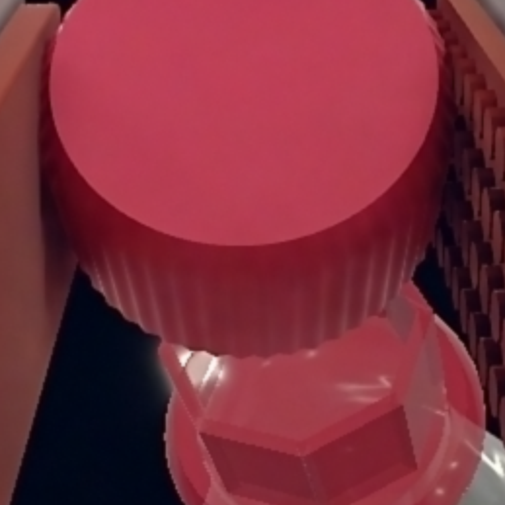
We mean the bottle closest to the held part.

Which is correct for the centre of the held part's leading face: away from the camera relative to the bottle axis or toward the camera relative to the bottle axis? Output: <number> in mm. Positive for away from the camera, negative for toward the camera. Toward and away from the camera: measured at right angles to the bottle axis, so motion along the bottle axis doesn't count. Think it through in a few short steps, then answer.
Lower end at (249, 181), bottle at (293, 331)
Gap along the axis ≈ 19.0 mm
Pushed straight on, it lands at (291, 309)
Its miss has a component of 20.9 px away from the camera
Scale that way ≈ 9.19 px/mm
Offset = 20.9 / 9.19 = 2.3 mm
Answer: +2.3
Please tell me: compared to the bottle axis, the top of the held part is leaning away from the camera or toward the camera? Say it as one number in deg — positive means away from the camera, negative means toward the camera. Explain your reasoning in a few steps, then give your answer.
Lower end at (249, 181)
10 mm back along its center line: (245, 116)
If it were straight, that would be at (223, 98)
The difference has a component of 20.9 px toward the camera
At about 9.86 px/mm, that's 20.9 / 9.86 = 2.1 mm
Its top leans asin(2.1 / 10) = 12° that way, so its lower end points away from the camera
Answer: -12
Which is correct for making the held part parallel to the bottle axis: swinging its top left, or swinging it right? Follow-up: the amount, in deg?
left, 7°
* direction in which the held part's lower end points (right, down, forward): [0.05, 0.45, 0.89]
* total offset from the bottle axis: 2.3 mm
